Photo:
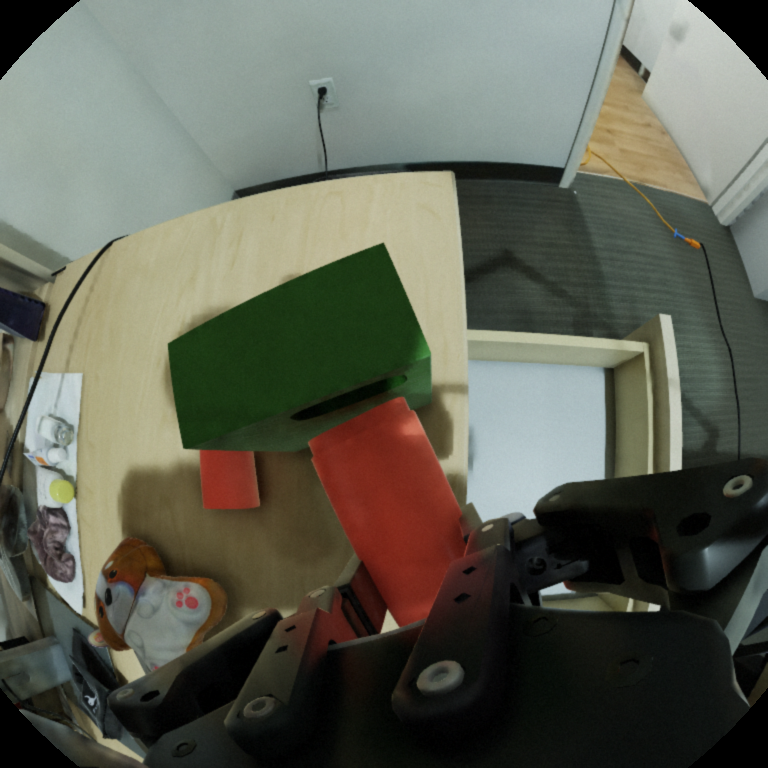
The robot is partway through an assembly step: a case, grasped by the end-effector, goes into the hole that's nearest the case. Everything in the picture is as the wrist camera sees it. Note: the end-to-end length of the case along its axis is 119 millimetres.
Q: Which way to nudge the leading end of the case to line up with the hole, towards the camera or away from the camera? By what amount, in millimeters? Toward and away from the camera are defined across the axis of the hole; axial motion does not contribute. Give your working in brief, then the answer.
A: Leading end at [356, 421], hole at [348, 399]
Gap along the axis ≈ 6.6 mm
Pushed straight in, it lands at [350, 404]
Its miss has a component of 6.0 px away from the camera
Scale that way ≈ 0.56 px/mm
Offset = 6.0 / 0.56 = 10.7 mm
So: towards, 10.7 mm
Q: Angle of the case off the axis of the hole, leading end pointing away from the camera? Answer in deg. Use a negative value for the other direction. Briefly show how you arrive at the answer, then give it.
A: If it were straight, the case would be seen about 82° from end-on
It's seen about 80° from end-on
Its tail end leans 82 - 80 = 2° towards the camera, so its leading end points away from the camera
So: 2
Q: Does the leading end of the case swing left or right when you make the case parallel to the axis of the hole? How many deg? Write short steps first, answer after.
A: Leading end at [356, 421]
50 mm back along its center line: [413, 541]
If it were straight, that would be at [400, 545]
The difference has a component of 13.7 px right
At about 2.7 px/mm, that's 13.7 / 2.7 = 5.1 mm
Its tail end leans asin(5.1 / 50) = 6° that way, so its leading end points left
So: right, 6 degrees
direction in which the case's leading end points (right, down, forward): [-0.42, -0.87, 0.24]
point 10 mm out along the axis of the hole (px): [357, 426]
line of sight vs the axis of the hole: 78 degrees
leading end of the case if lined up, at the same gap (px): [354, 417]
